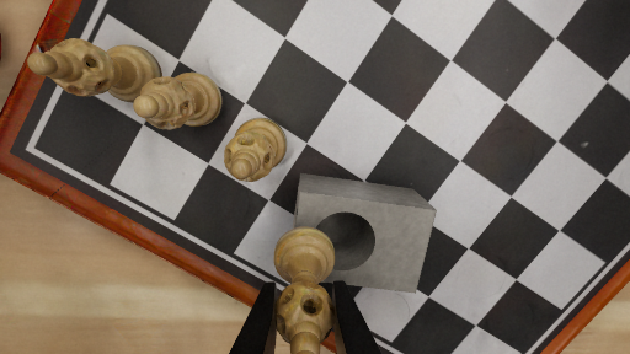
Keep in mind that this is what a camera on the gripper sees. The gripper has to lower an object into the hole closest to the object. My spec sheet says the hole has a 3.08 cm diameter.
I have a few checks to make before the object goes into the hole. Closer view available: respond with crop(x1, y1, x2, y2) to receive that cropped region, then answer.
crop(210, 124, 440, 354)
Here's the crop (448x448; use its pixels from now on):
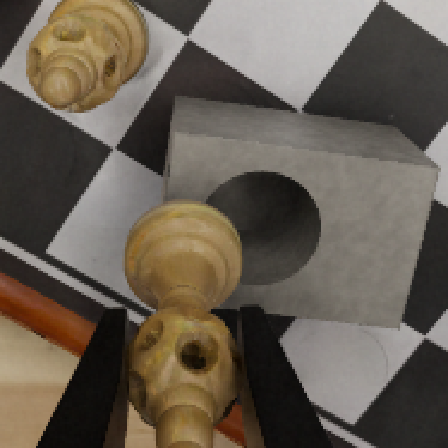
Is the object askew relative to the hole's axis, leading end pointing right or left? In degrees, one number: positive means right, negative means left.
1
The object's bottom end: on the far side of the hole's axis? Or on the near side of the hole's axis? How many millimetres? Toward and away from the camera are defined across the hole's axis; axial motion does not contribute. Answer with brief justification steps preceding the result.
Leading end at [183, 247], hole at [259, 229]
Gap along the axis ≈ 3.9 mm
Pushed straight in, it lands at [183, 240]
Its miss has a component of 0.3 px to the far side
Scale that way ≈ 3.69 px/mm
Offset = 0.3 / 3.69 = 0.1 mm
Final answer: far side, 0.1 mm
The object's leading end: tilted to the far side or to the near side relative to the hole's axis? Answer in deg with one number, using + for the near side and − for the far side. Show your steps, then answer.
If it were straight, the object would be seen about 27° from end-on
It's seen about 31° from end-on
Its back end leans 31 - 27 = 4° to the far side, so its leading end points to the near side
Final answer: 4
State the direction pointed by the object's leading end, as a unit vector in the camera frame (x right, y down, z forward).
[-0.02, -0.33, 0.95]
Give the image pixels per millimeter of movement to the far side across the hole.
3.7
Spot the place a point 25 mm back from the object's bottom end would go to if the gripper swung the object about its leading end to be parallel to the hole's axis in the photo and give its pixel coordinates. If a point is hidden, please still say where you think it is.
[183, 302]
